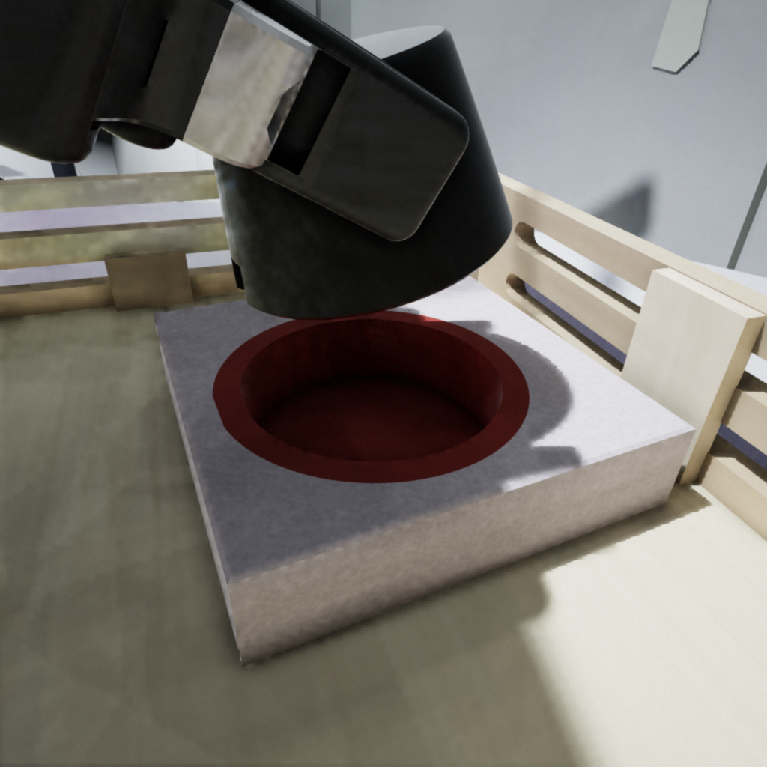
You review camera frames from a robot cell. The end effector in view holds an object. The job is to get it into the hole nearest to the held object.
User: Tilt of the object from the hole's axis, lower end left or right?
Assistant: right

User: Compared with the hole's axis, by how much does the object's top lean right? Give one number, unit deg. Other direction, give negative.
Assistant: -15

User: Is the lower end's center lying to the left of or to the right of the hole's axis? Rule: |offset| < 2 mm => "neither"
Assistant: neither

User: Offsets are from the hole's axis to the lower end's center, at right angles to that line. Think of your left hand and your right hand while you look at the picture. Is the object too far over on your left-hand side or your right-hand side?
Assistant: It's too far over on the left-hand side.

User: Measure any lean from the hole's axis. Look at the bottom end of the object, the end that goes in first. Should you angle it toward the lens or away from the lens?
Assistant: toward

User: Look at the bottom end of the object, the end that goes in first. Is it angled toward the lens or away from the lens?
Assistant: away
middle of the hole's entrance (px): [372, 376]
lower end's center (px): [371, 247]
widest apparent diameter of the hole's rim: 262 px
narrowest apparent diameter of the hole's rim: 141 px
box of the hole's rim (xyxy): [240, 319, 502, 460]
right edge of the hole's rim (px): [500, 379]
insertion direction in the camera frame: [-0.03, 0.84, 0.54]
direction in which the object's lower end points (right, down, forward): [0.22, 0.78, 0.58]
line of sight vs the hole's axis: 58°
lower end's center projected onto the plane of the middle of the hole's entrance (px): [369, 377]
